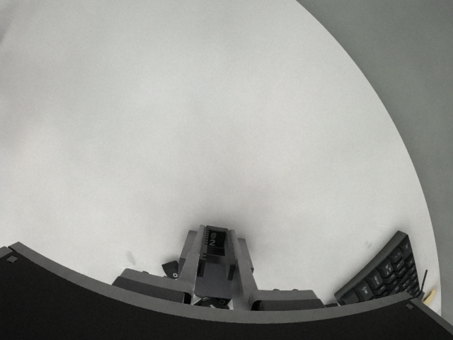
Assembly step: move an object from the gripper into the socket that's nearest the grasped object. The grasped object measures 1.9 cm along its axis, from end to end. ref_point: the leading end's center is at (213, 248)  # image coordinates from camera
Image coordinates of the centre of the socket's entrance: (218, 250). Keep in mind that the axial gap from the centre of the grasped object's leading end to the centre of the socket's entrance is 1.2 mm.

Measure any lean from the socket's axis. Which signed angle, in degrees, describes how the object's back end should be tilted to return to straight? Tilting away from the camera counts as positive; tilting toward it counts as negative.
-4.6°

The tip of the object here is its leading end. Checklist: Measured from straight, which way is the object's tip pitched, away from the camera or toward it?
The tip is pitched 4.6° toward the camera.

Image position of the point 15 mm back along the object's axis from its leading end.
(216, 231)

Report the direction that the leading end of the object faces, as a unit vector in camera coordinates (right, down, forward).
[-0.17, 0.99, 0.02]

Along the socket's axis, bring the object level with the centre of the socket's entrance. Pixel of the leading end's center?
(213, 249)
